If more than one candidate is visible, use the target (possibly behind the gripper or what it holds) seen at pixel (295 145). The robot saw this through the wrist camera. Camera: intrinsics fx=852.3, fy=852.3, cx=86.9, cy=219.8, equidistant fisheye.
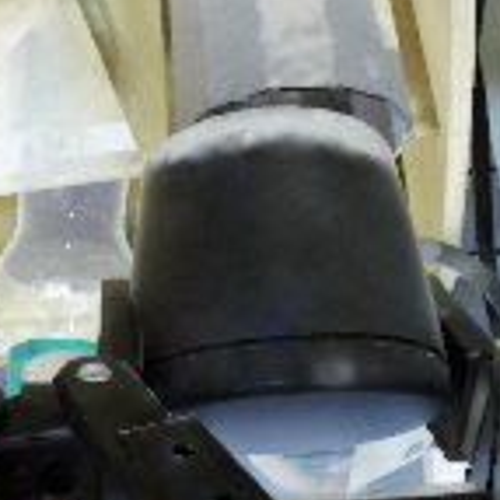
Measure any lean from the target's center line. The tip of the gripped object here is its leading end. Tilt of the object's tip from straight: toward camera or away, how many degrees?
Away, 3°
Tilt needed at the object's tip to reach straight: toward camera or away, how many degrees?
Toward, 3°
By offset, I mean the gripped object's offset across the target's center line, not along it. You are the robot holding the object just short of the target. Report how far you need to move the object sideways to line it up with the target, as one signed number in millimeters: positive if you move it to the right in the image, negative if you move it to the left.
+6.2 mm
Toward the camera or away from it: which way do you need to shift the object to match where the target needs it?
Away
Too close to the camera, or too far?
Too close.
